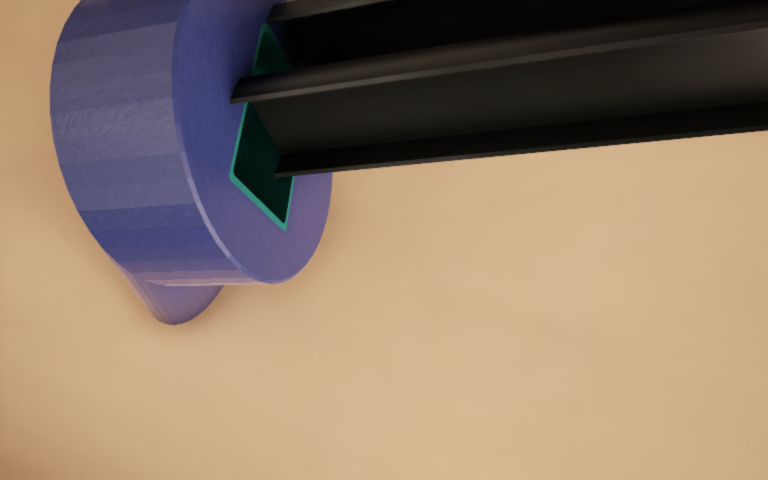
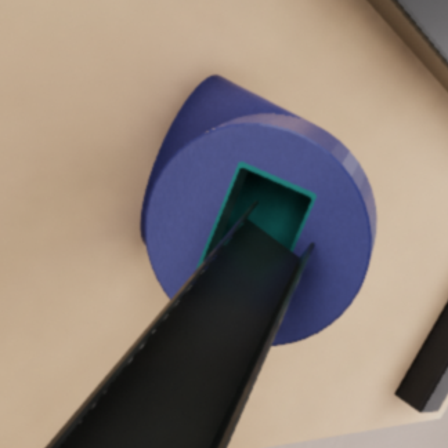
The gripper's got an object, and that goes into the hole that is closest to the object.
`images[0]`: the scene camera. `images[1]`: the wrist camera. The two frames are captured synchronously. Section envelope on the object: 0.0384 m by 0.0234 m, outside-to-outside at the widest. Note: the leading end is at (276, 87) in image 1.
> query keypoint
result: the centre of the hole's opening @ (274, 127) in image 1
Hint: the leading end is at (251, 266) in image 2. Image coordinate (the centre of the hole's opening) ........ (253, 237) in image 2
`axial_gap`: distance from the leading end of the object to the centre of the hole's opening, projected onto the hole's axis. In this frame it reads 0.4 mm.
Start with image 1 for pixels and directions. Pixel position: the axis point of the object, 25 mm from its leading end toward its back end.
(375, 72)
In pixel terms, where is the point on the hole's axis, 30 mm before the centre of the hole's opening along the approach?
(396, 113)
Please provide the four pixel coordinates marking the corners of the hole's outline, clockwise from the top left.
(264, 25), (306, 92), (284, 224), (232, 173)
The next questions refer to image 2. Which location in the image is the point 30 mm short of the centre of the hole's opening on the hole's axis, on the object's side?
(232, 262)
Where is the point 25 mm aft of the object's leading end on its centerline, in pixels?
(235, 290)
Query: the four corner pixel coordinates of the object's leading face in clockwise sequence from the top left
(256, 199), (316, 243), (247, 331), (190, 288)
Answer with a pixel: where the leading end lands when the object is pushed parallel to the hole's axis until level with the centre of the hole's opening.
(251, 266)
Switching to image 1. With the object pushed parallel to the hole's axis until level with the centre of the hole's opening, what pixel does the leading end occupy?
(274, 87)
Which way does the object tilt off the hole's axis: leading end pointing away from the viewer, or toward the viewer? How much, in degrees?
away, 1 degree
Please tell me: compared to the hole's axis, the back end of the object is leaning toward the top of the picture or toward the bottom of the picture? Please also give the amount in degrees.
up, 1 degree
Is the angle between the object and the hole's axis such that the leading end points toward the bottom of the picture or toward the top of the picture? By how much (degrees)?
down, 1 degree
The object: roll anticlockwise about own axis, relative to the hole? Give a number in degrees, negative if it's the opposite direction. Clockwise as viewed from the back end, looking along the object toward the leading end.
-14
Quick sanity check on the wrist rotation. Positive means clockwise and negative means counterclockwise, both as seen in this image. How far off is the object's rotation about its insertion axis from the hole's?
14°
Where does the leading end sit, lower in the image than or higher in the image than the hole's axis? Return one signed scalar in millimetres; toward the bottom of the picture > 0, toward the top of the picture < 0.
-9.1
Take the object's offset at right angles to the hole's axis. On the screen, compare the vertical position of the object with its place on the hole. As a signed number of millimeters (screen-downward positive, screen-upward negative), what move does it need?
+9.1 mm
